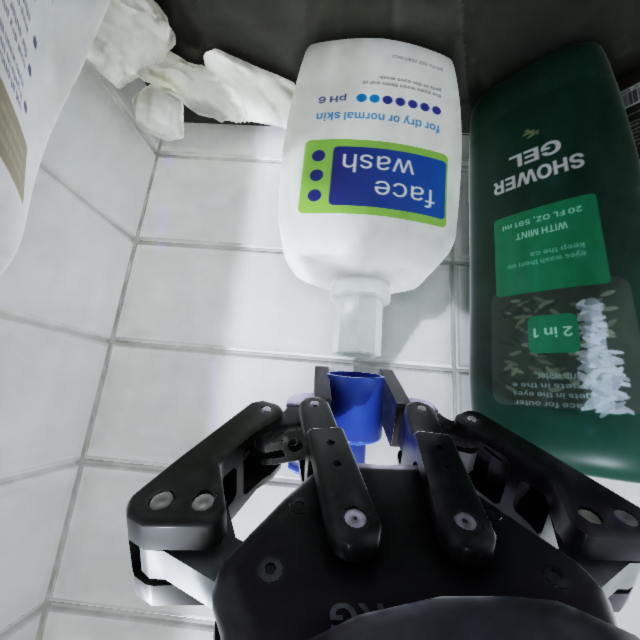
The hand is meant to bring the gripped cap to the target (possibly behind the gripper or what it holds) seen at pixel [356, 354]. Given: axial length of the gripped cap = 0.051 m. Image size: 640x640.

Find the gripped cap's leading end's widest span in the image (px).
59 px

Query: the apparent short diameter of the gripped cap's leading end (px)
6 px

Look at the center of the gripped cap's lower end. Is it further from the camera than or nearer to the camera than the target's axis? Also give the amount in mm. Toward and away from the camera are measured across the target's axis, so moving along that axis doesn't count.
Hard to tell from this view: somewhere between 10.0 mm nearer and 5.0 mm further. I'd look again from closer, or from another side.

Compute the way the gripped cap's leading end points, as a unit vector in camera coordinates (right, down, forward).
[0.05, -1.00, 0.06]

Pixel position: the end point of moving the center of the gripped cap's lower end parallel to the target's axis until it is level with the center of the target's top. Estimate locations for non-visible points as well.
[356, 354]

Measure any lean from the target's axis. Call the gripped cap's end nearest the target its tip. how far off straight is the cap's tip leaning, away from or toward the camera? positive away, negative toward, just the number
-10.9°

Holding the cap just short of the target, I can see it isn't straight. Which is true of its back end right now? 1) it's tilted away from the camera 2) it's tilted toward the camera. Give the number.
1

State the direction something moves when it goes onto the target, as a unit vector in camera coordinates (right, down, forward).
[0.09, -0.97, 0.24]

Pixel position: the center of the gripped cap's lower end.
[354, 374]

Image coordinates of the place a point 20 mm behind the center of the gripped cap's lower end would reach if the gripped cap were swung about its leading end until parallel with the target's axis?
[352, 414]

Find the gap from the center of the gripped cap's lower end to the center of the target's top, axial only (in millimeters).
10.1 mm

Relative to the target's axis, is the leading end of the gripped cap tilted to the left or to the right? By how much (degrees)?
Left, 0.8°

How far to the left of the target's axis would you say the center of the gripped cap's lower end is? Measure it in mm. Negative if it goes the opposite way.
0.0
